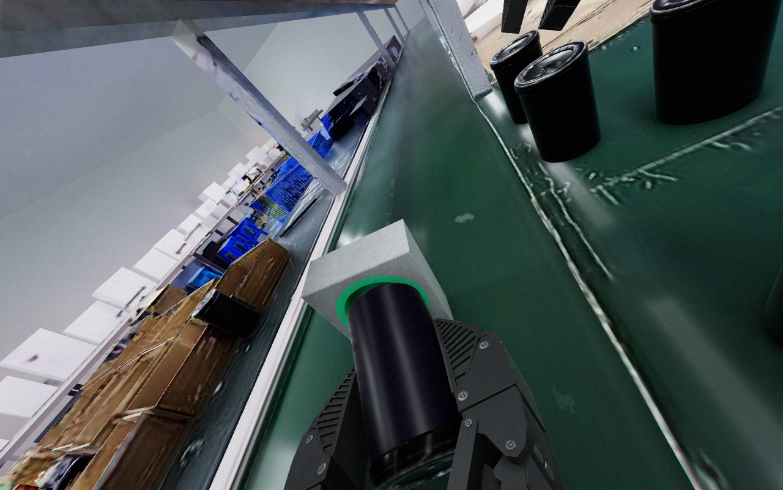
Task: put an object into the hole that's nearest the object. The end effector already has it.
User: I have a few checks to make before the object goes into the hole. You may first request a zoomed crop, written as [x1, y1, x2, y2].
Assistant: [210, 130, 570, 490]
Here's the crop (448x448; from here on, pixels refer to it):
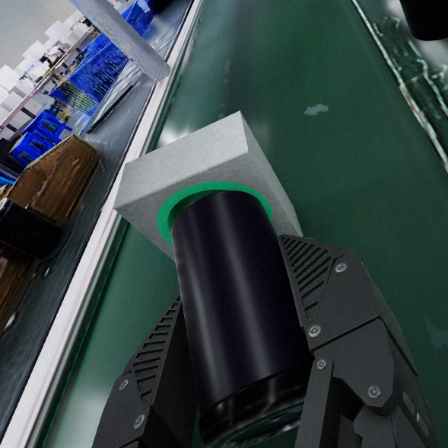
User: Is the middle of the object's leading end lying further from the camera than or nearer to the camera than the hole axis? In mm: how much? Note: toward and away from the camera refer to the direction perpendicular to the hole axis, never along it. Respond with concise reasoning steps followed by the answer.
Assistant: Leading end at [218, 223], hole at [215, 222]
Gap along the axis ≈ 7.5 mm
Pushed straight in, it lands at [218, 214]
Its miss has a component of 8.1 px nearer to the camera
Scale that way ≈ 0.96 px/mm
Offset = 8.1 / 0.96 = 8.4 mm
So: 8.4 mm nearer
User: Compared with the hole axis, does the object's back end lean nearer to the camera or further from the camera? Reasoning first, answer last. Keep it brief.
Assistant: Leading end at [218, 223]
50 mm back along its center line: [243, 301]
If it were straight, that would be at [224, 303]
The difference has a component of 1.3 px further from the camera
At about 0.92 px/mm, that's 1.3 / 0.92 = 1.4 mm
Its back end leans asin(1.4 / 50) = 2° that way, so its leading end points nearer to the camera
So: Further
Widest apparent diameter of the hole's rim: 95 px
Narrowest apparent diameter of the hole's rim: 60 px
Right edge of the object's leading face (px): [263, 212]
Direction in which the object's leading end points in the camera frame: [-0.27, -0.61, 0.75]
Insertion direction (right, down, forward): [-0.08, -0.61, 0.79]
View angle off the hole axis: 52°
